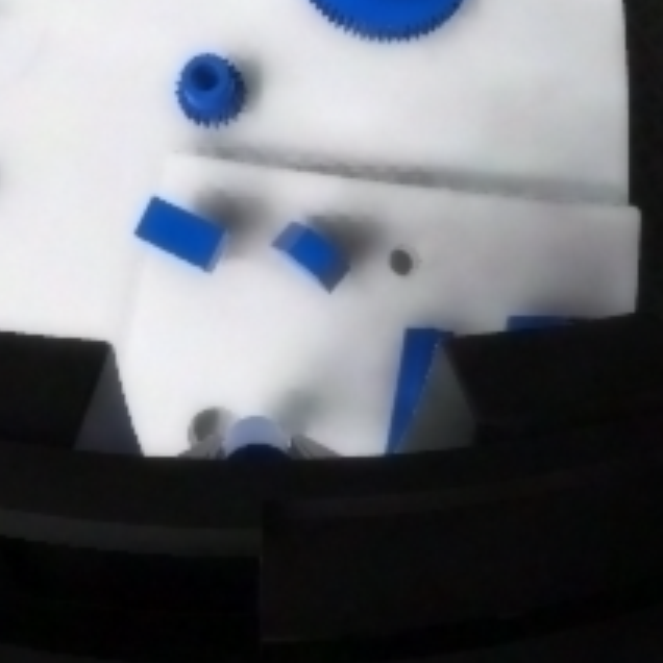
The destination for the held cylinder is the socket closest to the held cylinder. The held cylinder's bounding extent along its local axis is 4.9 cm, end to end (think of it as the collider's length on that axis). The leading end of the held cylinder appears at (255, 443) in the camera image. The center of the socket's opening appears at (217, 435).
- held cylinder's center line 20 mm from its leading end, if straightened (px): (251, 457)
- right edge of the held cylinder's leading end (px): (285, 443)

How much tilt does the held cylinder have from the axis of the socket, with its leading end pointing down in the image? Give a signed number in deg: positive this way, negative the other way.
1
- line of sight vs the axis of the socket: 11°
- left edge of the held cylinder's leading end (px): (225, 443)

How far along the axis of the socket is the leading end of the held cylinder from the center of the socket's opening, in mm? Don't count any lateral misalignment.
Can't tell exactly from nearly end-on: roughly 0 to 20 mm. A side view would settle it.
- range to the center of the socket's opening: 20.7 cm
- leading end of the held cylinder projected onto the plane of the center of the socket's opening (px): (257, 436)
